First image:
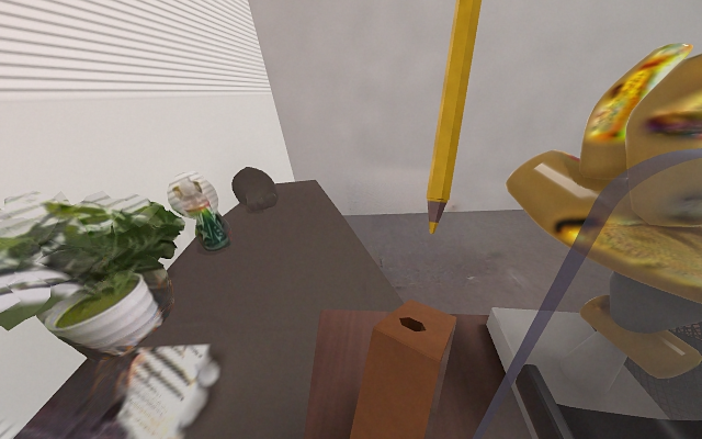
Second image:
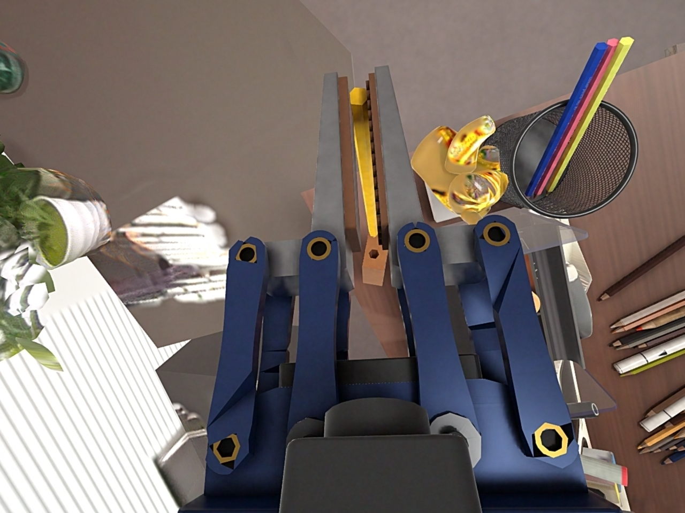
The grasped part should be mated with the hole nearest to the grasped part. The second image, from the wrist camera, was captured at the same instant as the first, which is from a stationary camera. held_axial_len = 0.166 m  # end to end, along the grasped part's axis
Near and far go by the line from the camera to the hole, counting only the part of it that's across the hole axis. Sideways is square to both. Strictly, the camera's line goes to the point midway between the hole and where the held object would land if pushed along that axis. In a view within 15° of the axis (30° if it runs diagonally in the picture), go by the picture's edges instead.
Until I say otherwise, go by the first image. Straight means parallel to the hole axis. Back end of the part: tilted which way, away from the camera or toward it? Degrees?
Toward the camera, 6.1°
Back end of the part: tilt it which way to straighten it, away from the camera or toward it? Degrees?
Away from the camera, 6.1°
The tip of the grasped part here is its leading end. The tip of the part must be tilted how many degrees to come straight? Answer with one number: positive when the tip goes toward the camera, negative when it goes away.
+6.1°
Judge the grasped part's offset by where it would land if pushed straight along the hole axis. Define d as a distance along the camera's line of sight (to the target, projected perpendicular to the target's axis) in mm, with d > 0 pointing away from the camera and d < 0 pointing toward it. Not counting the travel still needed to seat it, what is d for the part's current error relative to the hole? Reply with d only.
3.3
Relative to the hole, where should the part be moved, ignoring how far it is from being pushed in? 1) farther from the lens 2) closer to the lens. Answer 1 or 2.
2
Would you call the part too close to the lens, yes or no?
No
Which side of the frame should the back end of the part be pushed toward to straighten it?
Right
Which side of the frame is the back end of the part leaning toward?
Left
